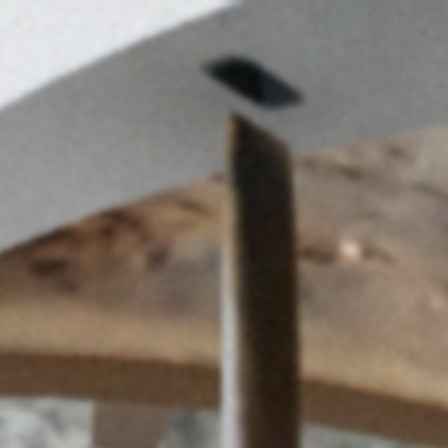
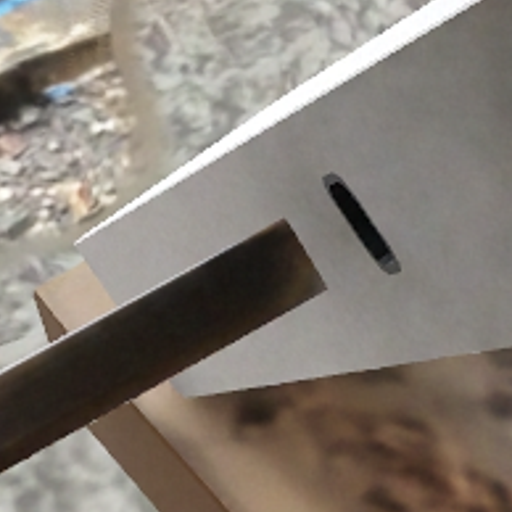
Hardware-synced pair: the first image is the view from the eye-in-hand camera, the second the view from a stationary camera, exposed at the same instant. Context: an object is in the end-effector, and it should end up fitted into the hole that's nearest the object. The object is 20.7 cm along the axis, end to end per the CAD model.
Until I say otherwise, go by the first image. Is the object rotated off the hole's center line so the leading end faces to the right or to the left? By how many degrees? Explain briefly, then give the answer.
Leading end at [258, 128]
30 mm back along its center line: [262, 356]
If it were straight, that would be at [263, 371]
The difference has a component of 1.1 px to the left
At about 10.39 px/mm, that's 1.1 / 10.39 = 0.1 mm
Its rear end leans asin(0.1 / 30) = 0° that way
Answer: 0°
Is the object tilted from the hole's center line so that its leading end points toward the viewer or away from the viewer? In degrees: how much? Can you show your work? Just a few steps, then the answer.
If it were straight, the object would be seen about 59° from end-on
It's seen about 51° from end-on
Its rear end leans 59 - 51 = 8° toward the viewer, so its leading end points away from the viewer
Answer: 8° away
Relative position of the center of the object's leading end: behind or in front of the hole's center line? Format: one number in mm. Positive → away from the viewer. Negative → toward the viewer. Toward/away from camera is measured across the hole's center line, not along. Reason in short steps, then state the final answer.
The first image: leading end at [258, 128], hole at [254, 83]
The second image: leading end at [306, 253], hole at [361, 224]
Let g be the gap along the axis, d the offset away from the first image's camera, and s the offset to the right in the first image
s ≈ 0.3 mm
In the first image it looks 5.4 mm out along the axis: 0.83 g + 0.55 d = 5.4
In the second image it looks -1.0 mm across the axis (down is positive): 0.75 d + 0.66 s = -1.0
Solving: g = 7.6 mm, d = -1.6 mm
Answer: -1.6
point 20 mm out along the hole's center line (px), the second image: [216, 330]
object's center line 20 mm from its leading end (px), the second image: [148, 340]
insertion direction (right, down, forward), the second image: [0.79, -0.56, 0.27]
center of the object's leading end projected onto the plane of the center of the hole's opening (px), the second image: [359, 214]
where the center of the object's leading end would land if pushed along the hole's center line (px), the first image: [256, 76]
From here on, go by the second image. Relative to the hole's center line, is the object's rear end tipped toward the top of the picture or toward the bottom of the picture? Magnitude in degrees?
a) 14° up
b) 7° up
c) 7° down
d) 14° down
b
